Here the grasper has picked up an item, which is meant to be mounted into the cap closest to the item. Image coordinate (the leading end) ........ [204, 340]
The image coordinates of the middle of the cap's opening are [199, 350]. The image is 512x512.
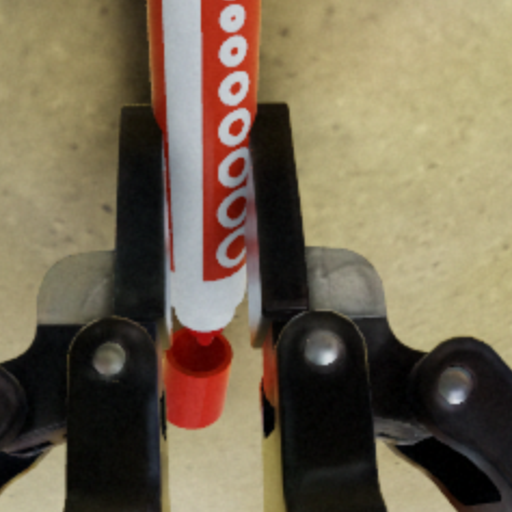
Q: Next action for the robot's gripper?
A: Tilt the item's back end 6° to the right, pivoting on its leading end. Shift the item 6.9 mm further from the camera. Then slide it straight in.

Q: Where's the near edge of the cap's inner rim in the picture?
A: [195, 372]

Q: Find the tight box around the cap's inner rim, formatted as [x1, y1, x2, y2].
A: [171, 330, 226, 372]

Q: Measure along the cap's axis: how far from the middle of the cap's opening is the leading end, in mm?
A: 12.8 mm

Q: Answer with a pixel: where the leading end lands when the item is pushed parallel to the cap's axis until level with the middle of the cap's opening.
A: [199, 373]

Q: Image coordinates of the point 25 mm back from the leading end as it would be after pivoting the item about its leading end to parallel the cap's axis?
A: [217, 260]
